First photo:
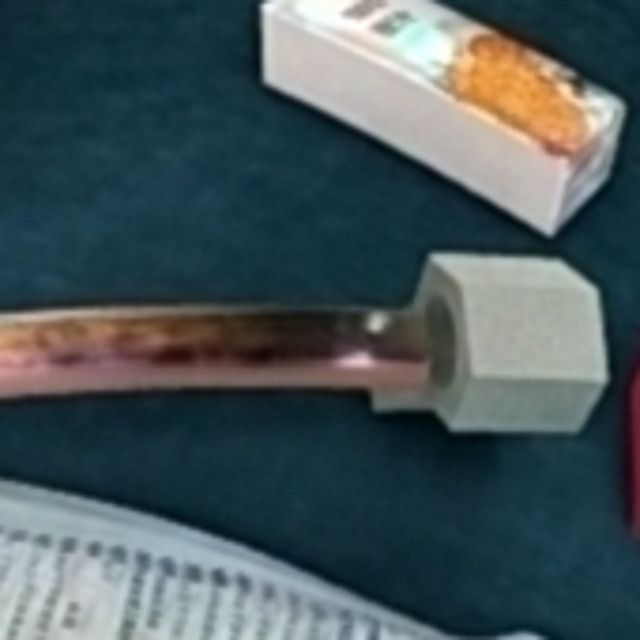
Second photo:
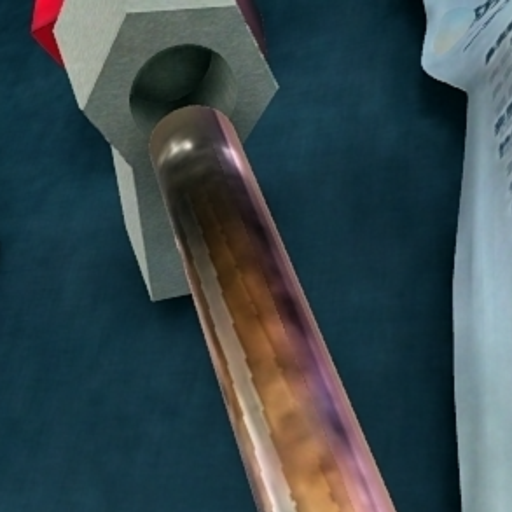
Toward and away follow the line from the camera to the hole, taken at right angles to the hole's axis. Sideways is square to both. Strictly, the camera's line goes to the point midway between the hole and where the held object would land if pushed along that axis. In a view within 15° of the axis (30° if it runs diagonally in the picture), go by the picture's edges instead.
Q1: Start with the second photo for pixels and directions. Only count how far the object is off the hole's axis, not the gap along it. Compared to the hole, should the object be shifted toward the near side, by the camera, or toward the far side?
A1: Toward the near side, 11.0 mm.
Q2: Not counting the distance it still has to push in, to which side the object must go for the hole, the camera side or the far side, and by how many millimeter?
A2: To the camera side, 11.0 mm.
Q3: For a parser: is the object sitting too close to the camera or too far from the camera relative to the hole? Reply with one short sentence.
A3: It is too far from the camera.
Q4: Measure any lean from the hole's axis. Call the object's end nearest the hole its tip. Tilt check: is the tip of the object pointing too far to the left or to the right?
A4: right
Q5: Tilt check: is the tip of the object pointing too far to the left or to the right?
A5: right
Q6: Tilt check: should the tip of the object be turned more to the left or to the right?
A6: left
